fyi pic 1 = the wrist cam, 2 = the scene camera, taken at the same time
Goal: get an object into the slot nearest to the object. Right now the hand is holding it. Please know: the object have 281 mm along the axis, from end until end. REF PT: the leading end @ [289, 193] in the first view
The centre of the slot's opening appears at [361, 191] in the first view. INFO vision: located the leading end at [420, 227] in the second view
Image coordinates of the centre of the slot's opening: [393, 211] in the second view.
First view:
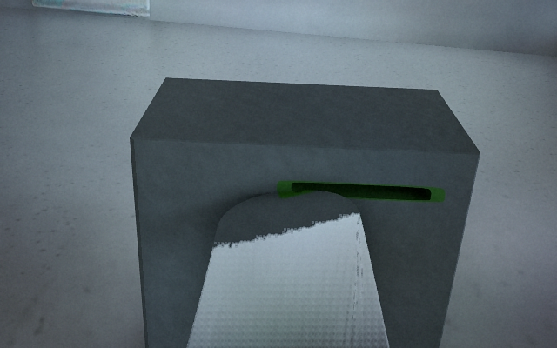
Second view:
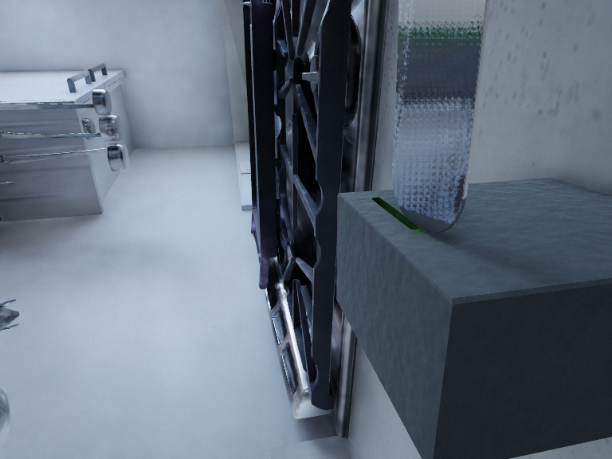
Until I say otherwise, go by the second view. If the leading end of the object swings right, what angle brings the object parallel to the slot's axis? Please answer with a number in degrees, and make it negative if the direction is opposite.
-1

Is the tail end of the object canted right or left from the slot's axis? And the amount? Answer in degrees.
left, 1 deg

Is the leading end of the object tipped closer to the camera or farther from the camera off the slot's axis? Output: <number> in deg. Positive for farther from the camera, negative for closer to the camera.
1

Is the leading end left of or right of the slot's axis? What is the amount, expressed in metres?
right, 0.0075 m

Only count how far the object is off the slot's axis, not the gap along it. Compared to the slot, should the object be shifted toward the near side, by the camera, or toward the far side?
Toward the far side, 13.5 mm.
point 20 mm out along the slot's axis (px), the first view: [372, 242]
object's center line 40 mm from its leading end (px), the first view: [286, 310]
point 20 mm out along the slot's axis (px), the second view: [397, 141]
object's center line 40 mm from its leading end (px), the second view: [432, 56]
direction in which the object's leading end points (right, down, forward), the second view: [0.04, 0.93, 0.36]
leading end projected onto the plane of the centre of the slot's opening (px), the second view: [420, 229]
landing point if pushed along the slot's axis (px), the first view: [289, 191]

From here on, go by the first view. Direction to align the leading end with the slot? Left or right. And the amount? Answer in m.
right, 0.0154 m

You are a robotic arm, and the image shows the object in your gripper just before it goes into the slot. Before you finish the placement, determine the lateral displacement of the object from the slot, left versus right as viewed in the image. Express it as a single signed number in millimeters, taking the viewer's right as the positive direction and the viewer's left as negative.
-15.4 mm
